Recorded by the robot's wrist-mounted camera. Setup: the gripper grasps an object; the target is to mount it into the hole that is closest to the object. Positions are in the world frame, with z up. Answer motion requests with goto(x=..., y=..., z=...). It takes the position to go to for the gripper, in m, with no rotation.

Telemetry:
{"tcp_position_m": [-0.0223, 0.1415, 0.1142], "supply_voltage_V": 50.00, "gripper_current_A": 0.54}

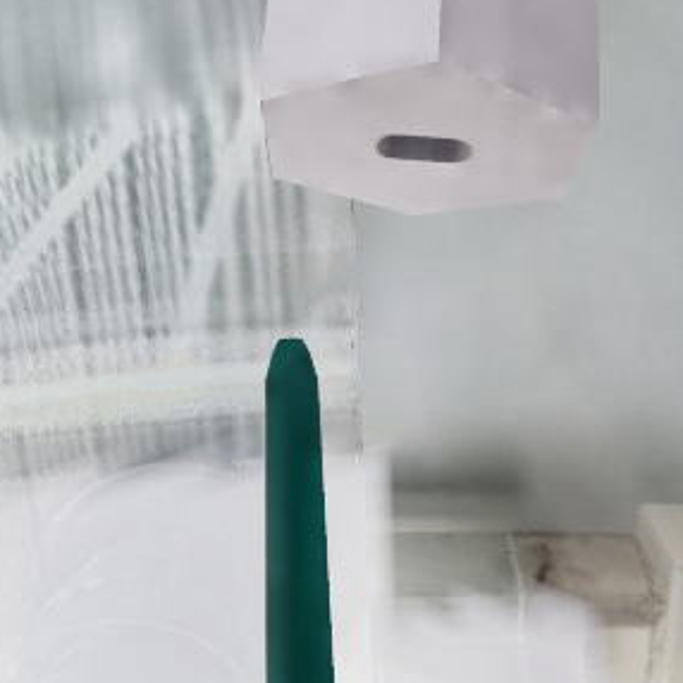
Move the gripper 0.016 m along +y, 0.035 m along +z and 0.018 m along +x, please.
goto(x=-0.0043, y=0.1575, z=0.1492)
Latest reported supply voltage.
50.00 V
